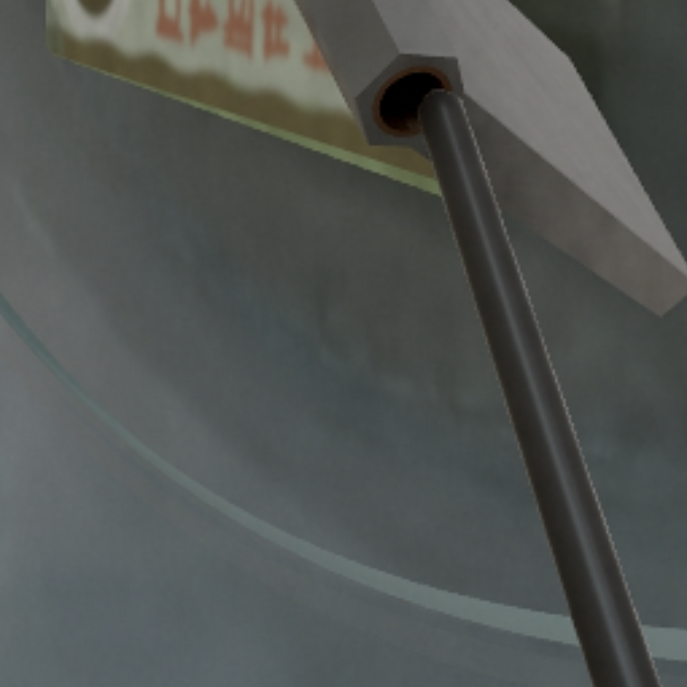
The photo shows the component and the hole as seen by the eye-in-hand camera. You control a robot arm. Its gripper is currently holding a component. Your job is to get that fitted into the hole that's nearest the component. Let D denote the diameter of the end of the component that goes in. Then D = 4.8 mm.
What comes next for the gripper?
Swing the component's rear end 8° right, pivoting on its leading end. Shift the component 2.0 mm left. Then push it straight in.
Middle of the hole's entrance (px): x=412, y=102
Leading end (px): x=437, y=102
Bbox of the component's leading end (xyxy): [414, 83, 460, 120]
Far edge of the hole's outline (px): x=425, y=125
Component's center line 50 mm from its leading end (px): x=585, y=557
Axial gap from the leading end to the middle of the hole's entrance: 1.1 mm
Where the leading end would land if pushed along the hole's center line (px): x=433, y=94
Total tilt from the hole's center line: 8°
